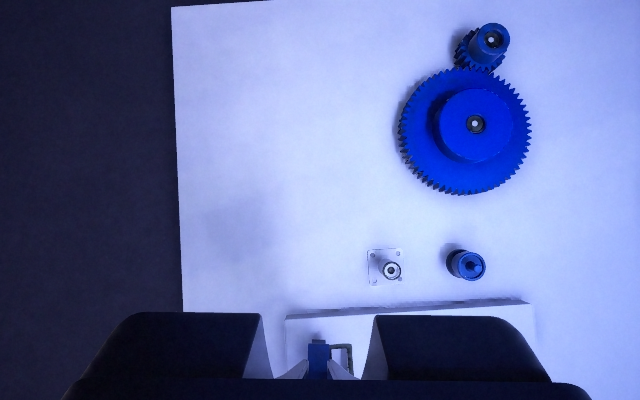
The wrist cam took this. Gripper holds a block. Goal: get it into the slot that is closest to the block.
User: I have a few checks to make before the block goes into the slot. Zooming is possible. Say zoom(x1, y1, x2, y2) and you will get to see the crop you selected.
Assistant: zoom(260, 280, 380, 400)
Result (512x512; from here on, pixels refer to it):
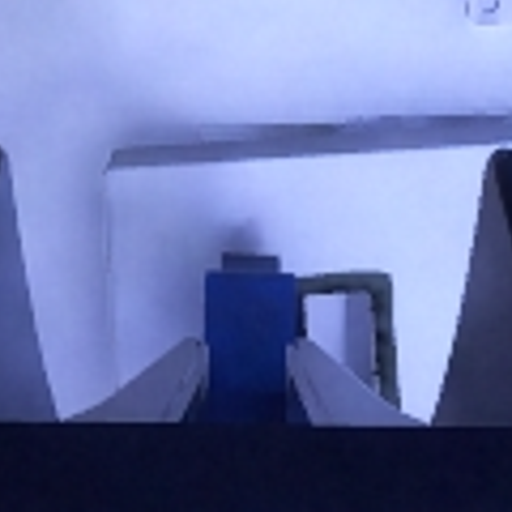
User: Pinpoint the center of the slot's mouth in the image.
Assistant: [344, 383]
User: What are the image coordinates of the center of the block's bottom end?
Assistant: [247, 339]
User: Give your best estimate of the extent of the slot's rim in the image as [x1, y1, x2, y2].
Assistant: [303, 290, 384, 476]
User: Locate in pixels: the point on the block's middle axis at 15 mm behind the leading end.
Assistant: [247, 396]
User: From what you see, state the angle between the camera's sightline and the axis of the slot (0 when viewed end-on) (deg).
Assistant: 22
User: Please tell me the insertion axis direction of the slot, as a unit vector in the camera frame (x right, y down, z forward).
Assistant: [0.01, 0.06, 1.00]
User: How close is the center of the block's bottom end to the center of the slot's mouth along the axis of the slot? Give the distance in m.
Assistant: 0.0007 m
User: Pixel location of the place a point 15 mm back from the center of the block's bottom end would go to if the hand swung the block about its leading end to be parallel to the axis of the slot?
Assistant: [245, 396]
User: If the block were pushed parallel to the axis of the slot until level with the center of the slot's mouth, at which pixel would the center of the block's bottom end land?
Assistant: [247, 337]
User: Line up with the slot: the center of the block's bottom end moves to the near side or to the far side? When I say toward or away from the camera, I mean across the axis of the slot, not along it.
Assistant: Far side
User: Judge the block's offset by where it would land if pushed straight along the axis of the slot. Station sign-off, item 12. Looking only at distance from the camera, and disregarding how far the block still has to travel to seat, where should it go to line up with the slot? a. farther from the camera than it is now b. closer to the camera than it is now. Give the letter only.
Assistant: a
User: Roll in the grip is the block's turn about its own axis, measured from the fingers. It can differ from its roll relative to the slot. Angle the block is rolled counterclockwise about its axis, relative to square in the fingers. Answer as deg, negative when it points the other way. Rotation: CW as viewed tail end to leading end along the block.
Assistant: -1
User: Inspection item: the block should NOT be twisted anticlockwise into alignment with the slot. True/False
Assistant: False
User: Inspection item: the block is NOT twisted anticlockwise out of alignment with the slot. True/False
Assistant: True
